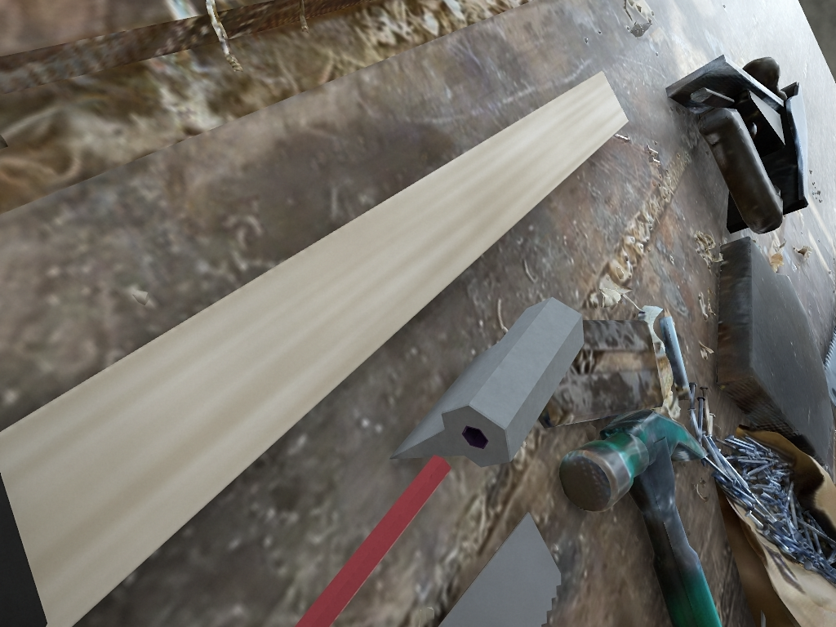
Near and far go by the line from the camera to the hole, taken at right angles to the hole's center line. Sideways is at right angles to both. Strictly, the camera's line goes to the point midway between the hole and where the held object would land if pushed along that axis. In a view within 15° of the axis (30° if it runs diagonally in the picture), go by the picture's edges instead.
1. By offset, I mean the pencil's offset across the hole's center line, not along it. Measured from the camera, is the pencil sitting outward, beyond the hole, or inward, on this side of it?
Outward

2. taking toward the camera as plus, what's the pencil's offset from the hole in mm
-1.7 mm

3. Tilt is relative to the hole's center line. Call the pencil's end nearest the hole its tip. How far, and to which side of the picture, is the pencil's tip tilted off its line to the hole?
2° to the right

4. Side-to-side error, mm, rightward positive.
-2.8 mm

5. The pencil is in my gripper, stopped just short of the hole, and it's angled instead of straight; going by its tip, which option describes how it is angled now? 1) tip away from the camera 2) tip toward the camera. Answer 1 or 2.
2
